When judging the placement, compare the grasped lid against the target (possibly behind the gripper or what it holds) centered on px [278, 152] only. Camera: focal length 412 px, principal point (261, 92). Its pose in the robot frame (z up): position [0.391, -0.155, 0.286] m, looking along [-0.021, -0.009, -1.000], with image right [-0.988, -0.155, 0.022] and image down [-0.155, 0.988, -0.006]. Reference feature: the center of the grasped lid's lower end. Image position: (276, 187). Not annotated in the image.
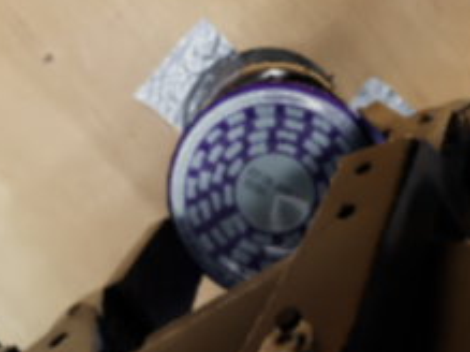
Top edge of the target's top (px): (278, 69)
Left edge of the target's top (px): (195, 152)
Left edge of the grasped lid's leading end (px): (172, 184)
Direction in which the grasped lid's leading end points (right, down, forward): [0.09, -0.02, 1.00]
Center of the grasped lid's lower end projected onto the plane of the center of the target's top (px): (272, 174)

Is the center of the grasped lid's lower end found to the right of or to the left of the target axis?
Left

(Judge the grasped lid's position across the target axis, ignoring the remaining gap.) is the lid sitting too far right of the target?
no

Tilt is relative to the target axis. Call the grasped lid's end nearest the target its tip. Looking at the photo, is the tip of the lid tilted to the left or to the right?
To the right.

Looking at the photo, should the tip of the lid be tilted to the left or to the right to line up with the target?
To the left.

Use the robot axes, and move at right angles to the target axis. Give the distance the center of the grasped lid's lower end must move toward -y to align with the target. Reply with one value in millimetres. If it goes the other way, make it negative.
8.3

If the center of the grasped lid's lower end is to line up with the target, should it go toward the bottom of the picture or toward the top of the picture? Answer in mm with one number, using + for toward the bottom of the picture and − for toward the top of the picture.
-8.1

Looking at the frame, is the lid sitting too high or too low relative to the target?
Too low

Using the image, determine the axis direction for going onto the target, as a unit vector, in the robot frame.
[0.00, 0.00, -1.00]

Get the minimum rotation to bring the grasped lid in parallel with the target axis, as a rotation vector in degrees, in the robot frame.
[2, -6, 0]
